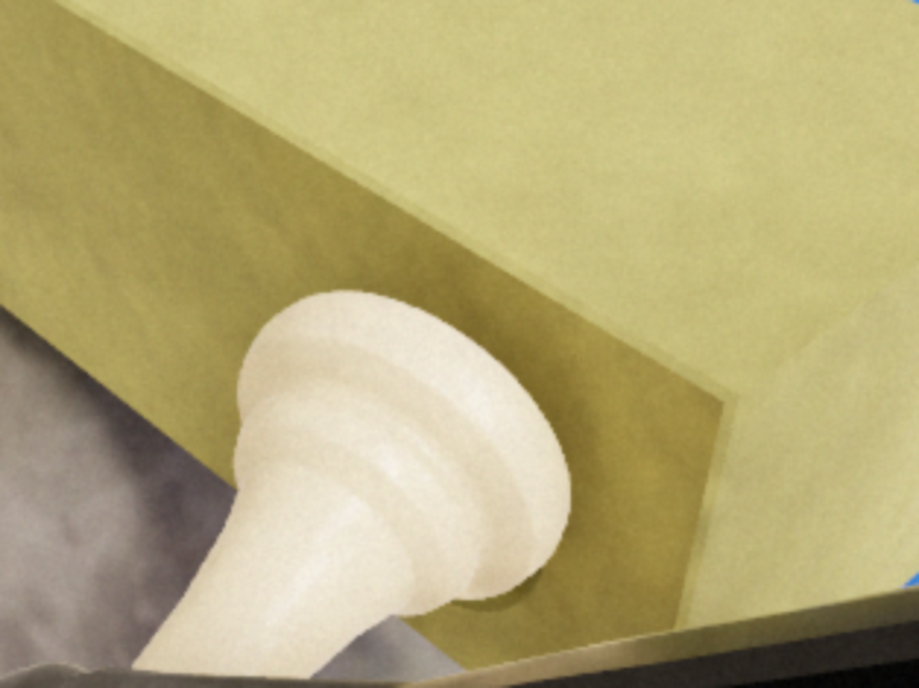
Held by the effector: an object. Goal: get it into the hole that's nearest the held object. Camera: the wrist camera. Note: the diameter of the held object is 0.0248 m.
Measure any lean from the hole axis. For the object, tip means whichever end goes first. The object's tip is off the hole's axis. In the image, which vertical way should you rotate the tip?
Down
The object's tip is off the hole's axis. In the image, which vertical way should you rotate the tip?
Down
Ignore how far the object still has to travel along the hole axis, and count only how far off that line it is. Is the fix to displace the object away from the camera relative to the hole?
Yes
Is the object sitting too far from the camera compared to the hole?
No
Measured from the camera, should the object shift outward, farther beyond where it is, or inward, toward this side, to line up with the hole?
Outward
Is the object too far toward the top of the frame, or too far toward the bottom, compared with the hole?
Too far toward the top
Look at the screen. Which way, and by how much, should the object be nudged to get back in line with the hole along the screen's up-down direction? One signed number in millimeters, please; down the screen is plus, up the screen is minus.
+2 mm
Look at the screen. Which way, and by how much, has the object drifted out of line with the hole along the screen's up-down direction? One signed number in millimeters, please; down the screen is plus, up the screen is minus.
-2 mm
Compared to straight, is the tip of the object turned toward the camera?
No
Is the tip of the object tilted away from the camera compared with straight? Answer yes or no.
yes
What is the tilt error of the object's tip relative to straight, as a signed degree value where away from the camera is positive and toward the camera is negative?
+3°
